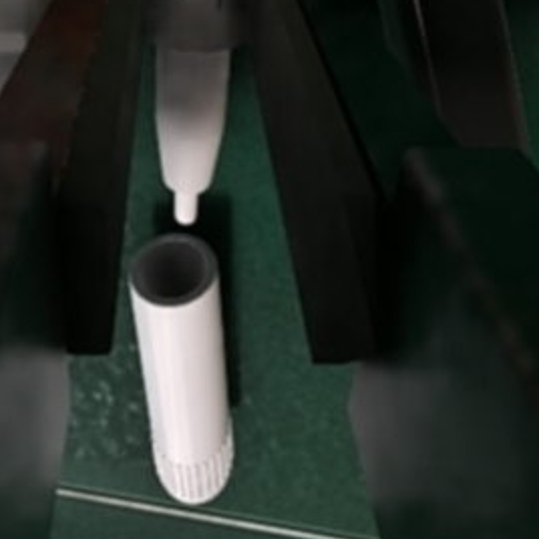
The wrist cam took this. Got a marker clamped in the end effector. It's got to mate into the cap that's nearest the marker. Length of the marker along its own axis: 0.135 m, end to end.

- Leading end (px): (185, 221)
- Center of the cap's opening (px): (172, 267)
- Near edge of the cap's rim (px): (175, 297)
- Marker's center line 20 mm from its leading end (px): (190, 107)
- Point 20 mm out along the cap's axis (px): (161, 161)
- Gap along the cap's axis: 12.0 mm
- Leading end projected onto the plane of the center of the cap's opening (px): (192, 285)
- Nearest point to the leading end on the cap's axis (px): (165, 205)
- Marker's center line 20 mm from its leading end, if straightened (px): (173, 105)
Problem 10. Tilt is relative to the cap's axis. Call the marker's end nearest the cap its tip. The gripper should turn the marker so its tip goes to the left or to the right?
So the tip goes to the right.
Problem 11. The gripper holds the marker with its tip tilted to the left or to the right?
The tip is tilted to the left.
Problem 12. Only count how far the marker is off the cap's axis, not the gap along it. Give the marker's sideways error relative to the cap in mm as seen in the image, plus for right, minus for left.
+2.7 mm
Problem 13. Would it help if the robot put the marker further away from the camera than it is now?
Yes
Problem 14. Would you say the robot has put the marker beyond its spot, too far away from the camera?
No
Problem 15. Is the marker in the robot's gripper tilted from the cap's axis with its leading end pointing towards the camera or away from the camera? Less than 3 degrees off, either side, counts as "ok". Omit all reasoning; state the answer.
ok
